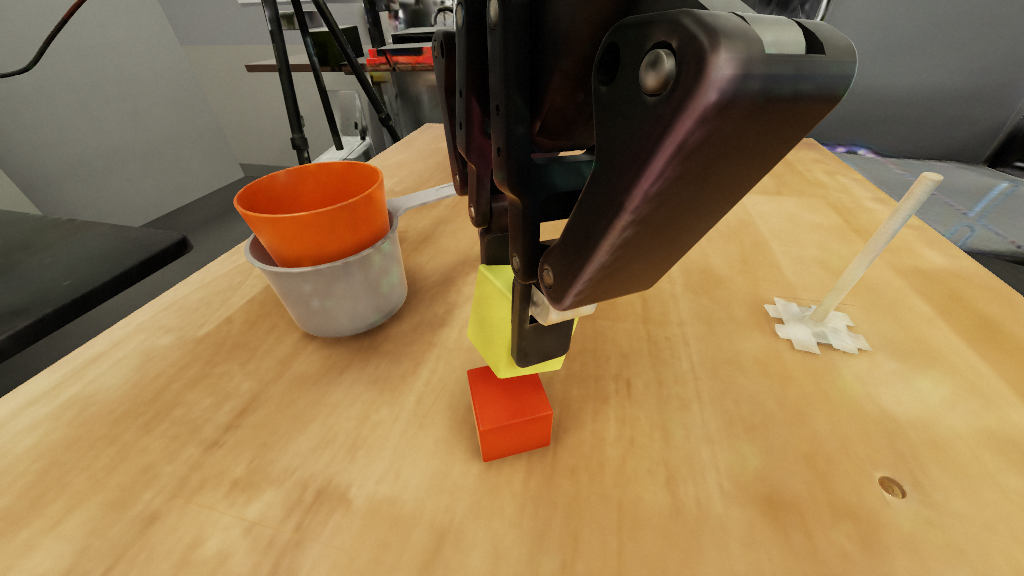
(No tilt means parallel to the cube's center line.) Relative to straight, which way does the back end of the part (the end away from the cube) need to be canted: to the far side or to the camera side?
Camera side

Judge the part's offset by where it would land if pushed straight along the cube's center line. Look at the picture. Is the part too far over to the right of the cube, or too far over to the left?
right

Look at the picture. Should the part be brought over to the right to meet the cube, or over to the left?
left

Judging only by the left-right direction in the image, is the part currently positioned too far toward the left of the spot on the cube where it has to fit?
No

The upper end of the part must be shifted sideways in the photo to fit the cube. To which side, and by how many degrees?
Left, 13°

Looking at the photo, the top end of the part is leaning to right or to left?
right

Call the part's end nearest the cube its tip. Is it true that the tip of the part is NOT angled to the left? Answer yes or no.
no

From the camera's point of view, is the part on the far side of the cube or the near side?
The far side

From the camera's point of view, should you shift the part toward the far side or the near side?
The near side
